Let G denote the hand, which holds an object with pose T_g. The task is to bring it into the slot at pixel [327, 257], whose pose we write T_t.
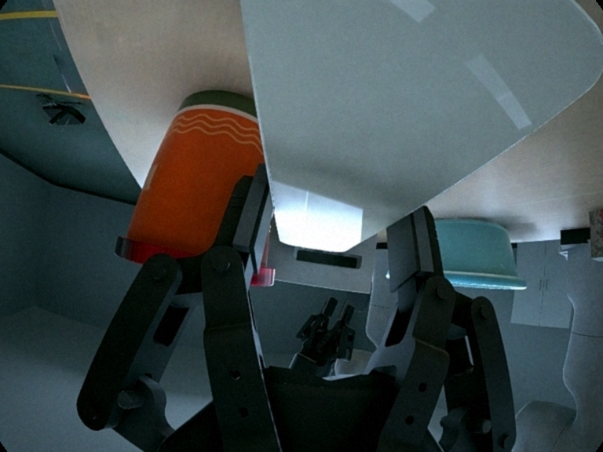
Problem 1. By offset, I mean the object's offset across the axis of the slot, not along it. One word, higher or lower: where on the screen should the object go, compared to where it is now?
lower
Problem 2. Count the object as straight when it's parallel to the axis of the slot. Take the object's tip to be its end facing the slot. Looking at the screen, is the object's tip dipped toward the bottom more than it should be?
Yes
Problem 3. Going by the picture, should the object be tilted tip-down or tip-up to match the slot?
tip-up
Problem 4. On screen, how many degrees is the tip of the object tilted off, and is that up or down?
2°, down
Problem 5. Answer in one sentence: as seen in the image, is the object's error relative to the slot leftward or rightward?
Its error is leftward.
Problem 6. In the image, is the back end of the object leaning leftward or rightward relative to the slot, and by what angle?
Rightward, 7°
